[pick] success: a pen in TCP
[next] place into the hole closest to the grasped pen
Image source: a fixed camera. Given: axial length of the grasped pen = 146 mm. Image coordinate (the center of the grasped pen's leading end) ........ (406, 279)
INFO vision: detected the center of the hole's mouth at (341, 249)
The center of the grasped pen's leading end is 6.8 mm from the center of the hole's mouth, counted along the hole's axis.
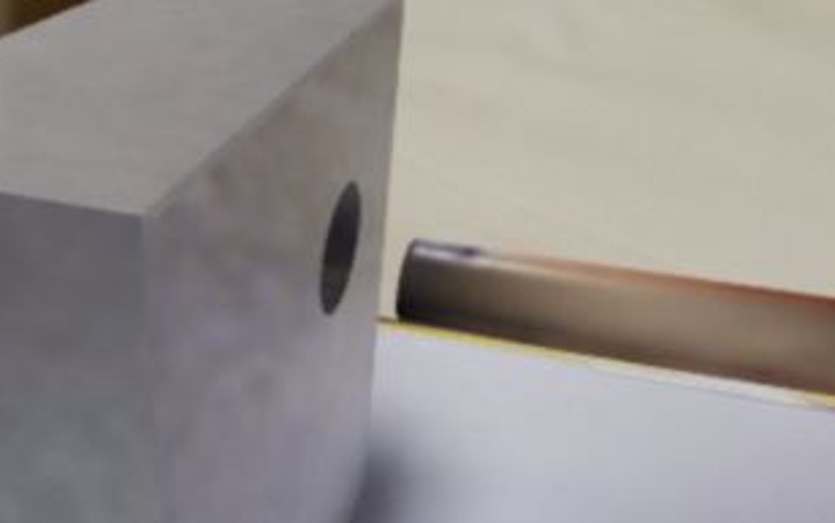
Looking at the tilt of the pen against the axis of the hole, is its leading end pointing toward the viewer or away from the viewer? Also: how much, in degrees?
Away, 2.0°

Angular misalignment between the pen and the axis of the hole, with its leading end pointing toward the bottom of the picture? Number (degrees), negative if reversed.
+0.9

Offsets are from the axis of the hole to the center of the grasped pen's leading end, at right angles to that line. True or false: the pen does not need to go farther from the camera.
True

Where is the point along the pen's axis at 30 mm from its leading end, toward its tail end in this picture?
(708, 326)

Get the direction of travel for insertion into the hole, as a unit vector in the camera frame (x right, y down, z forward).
[-0.95, -0.19, 0.24]

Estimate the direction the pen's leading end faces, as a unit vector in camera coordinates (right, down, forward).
[-0.94, -0.18, 0.27]

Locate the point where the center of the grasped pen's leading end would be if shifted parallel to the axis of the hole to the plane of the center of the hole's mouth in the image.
(345, 269)
